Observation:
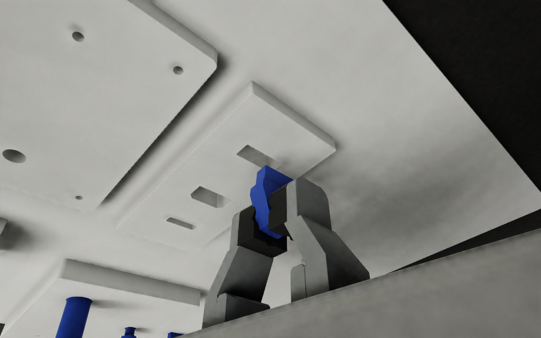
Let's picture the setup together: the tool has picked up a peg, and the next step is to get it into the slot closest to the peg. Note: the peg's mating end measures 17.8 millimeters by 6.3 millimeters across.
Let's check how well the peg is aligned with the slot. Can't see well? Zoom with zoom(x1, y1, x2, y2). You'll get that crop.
zoom(240, 110, 360, 230)
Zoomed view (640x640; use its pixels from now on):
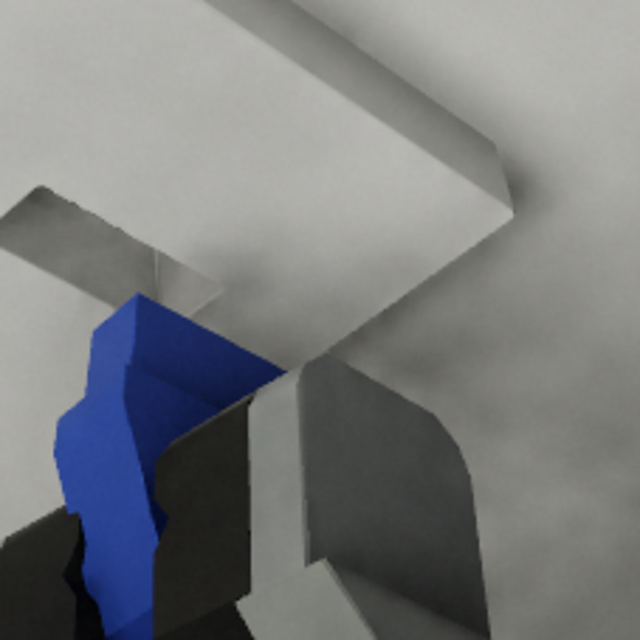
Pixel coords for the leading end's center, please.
(204, 359)
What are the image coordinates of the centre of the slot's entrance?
(105, 263)
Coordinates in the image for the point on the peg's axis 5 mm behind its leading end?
(201, 408)
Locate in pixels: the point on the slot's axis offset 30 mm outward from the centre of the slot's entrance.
(129, 565)
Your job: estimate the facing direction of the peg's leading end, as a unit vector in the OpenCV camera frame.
[0.06, -0.76, 0.65]
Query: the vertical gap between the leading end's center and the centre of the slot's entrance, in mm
11
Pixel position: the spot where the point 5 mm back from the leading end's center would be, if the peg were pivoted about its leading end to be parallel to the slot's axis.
(210, 408)
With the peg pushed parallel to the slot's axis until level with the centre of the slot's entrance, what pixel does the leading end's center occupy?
(192, 262)
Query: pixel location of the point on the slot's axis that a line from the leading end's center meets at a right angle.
(113, 360)
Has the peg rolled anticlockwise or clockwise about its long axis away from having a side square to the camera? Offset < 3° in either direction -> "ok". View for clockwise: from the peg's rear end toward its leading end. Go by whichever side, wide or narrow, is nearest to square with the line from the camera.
clockwise
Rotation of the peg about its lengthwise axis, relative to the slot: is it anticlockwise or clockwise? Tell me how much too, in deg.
6° anticlockwise
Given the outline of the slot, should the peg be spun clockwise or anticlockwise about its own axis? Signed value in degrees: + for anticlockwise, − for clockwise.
-6
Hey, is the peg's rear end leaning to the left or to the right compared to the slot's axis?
left
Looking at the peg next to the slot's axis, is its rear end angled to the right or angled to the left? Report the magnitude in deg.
8° left
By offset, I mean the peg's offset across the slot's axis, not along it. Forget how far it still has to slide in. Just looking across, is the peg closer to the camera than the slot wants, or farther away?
farther away
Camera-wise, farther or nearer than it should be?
Farther
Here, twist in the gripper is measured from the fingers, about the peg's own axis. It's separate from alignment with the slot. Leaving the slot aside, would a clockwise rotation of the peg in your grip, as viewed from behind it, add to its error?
No
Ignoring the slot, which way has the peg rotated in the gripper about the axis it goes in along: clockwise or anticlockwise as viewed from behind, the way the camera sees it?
anticlockwise
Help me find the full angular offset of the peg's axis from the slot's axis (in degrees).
8
